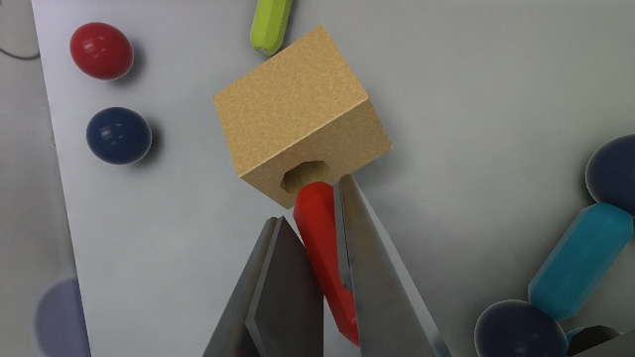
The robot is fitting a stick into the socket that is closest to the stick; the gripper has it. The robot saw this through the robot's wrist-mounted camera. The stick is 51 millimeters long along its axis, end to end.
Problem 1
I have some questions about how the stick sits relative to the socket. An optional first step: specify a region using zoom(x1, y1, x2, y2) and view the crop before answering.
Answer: zoom(230, 110, 370, 250)
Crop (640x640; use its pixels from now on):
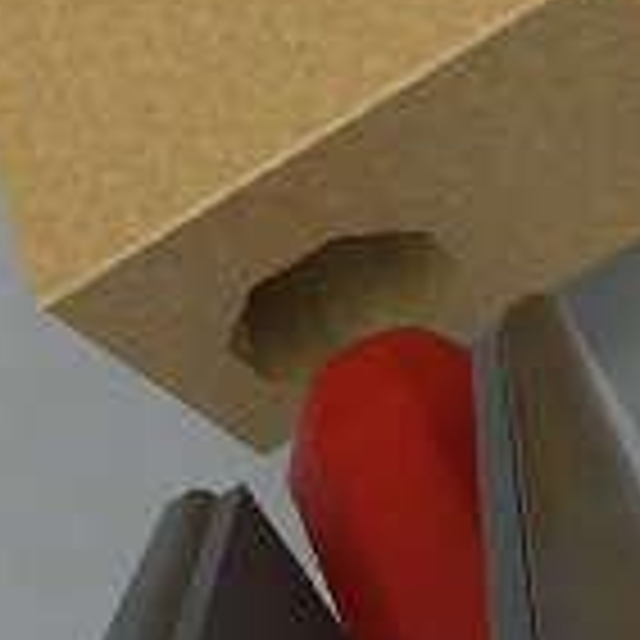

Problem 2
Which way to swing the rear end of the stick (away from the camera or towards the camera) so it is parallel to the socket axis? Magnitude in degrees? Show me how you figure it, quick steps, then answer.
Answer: If it were straight, the stick would be seen about 60° from end-on
It's seen about 64° from end-on
Its rear end leans 64 - 60 = 4° away from the camera, so its leading end points towards the camera
Answer: 4 degrees towards

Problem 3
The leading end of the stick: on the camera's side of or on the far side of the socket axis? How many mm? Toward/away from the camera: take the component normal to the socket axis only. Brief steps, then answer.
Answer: Leading end at (373, 368), socket at (345, 309)
Gap along the axis ≈ 8.1 mm
Pushed straight in, it lands at (336, 283)
Its miss has a component of 26.8 px towards the camera
Scale that way ≈ 6.92 px/mm
Offset = 26.8 / 6.92 = 3.9 mm
Answer: 3.9 mm to the camera's side

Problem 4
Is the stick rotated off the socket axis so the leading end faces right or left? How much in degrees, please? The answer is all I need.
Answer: 0 degrees

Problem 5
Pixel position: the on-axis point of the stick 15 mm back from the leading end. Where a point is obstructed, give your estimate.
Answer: (452, 544)

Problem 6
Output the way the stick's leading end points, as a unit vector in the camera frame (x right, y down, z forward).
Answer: [-0.37, -0.80, 0.46]

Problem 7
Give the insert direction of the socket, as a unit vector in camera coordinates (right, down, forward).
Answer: [-0.36, -0.78, 0.52]

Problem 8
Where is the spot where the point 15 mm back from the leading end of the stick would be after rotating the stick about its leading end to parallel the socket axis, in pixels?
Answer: (449, 540)
